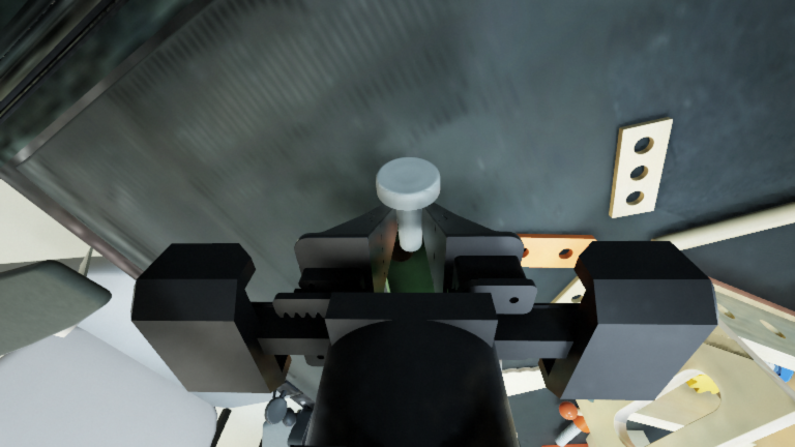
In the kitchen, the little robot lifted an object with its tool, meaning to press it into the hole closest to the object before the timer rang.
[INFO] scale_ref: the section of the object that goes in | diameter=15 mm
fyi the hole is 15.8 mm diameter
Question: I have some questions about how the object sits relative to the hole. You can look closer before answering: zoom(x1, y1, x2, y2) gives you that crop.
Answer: zoom(370, 160, 490, 280)
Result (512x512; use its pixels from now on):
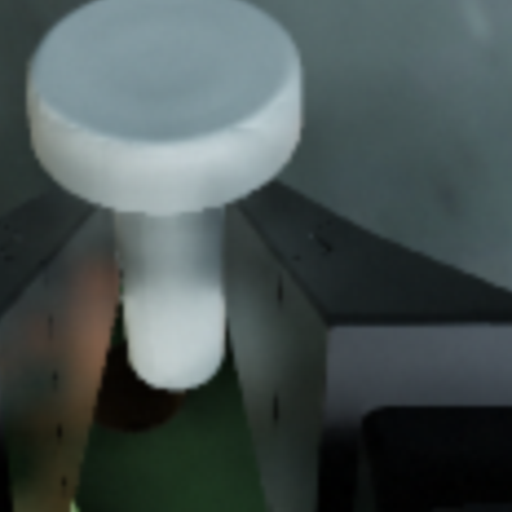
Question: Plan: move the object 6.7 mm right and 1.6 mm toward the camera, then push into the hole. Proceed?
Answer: No. That move goes the wrong way. Tilt the object's back end 3° toward the camera, pivoting on its leading end. Move the object 6.7 mm left and 1.6 mm toward the camera. Then guide it straight in.
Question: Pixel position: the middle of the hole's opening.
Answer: (132, 386)
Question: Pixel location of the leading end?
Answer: (176, 354)
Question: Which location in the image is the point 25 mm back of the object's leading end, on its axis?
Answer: (170, 234)
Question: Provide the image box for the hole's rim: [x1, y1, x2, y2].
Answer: [80, 344, 185, 430]
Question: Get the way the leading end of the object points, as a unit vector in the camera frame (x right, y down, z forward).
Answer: [0.06, 0.69, 0.72]
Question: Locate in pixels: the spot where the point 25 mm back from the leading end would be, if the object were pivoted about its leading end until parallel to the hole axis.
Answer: (172, 241)
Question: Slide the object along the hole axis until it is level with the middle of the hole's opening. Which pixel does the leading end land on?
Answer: (176, 375)
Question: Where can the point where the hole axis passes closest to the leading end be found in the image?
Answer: (130, 365)
